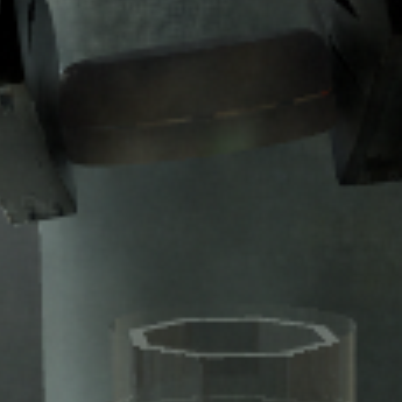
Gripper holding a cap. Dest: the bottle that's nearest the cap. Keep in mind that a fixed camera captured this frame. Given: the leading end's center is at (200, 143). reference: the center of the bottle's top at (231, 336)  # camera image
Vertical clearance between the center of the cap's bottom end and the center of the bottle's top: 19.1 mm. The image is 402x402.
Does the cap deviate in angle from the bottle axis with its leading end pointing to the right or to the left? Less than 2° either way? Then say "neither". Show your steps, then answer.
Leading end at (200, 143)
10 mm back along its center line: (187, 42)
If it were straight, that would be at (199, 41)
The difference has a component of 12.0 px to the left
At about 10.4 px/mm, that's 12.0 / 10.4 = 1.2 mm
Its upper end leans asin(1.2 / 10) = 7° that way, so its leading end points to the right
=> right
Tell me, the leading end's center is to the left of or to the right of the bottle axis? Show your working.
Leading end at (200, 143), bottle at (231, 336)
Gap along the axis ≈ 19.1 mm
Pushed straight on, it lands at (202, 334)
Its miss has a component of 28.6 px to the left
Scale that way ≈ 10.21 px/mm
Offset = 28.6 / 10.21 = 2.8 mm
=> left
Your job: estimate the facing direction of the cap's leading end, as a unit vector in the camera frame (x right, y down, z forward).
[0.15, 0.98, 0.14]
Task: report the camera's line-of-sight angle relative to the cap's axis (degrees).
85
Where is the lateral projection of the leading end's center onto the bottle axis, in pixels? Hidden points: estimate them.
(229, 143)
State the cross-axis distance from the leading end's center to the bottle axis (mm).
3.0
